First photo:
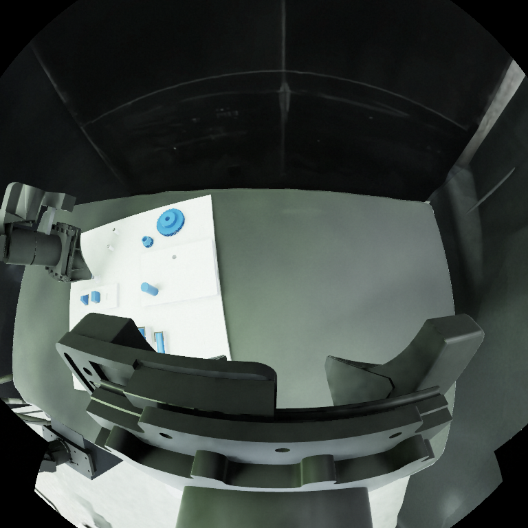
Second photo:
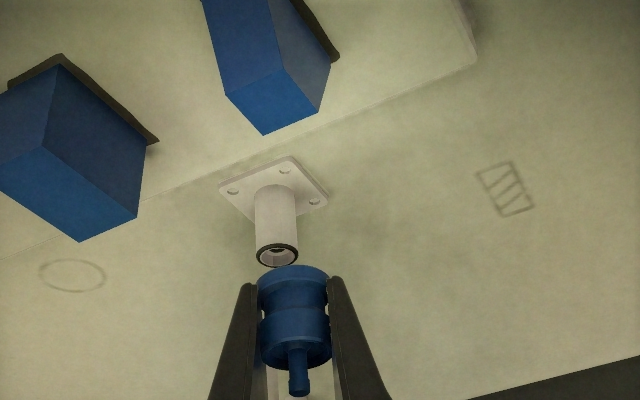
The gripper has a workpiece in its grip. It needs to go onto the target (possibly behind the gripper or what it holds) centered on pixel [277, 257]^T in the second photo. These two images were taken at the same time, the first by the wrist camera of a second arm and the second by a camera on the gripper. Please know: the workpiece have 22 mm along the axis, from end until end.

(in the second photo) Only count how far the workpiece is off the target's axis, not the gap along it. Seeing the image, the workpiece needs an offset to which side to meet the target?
The left
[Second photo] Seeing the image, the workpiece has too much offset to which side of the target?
The right
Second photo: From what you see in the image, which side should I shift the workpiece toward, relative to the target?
The left
